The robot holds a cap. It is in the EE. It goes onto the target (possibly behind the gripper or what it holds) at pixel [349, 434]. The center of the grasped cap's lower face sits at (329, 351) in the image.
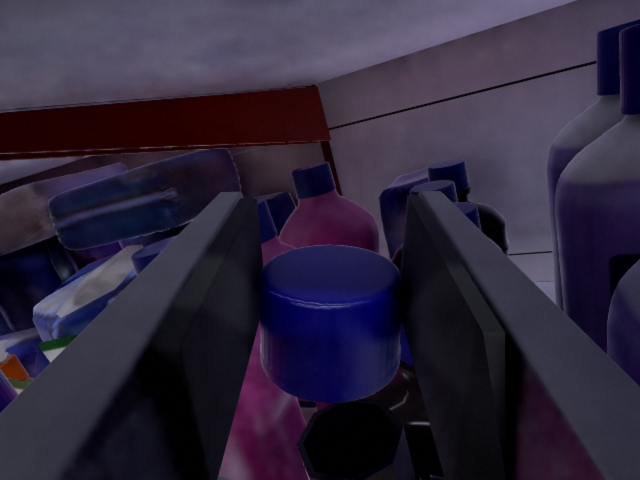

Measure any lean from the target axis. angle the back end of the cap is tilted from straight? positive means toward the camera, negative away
+5°

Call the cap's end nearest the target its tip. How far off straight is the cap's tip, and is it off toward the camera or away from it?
5°, away from the camera

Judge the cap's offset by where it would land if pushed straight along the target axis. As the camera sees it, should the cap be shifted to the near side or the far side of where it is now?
the near side

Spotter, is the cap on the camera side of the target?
No

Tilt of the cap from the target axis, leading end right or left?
left

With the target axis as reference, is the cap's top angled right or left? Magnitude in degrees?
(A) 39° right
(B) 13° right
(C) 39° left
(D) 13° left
B

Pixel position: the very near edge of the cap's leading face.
(343, 403)

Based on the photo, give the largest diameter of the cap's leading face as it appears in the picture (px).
139 px

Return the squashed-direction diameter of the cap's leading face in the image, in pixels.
89 px

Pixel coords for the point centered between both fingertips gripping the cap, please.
(330, 249)

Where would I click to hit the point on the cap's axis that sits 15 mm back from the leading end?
(329, 287)

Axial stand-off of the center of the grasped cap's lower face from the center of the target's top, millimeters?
18.3 mm

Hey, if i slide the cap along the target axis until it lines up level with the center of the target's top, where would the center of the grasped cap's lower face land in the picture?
(350, 420)

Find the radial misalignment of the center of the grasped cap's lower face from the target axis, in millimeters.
3.9 mm
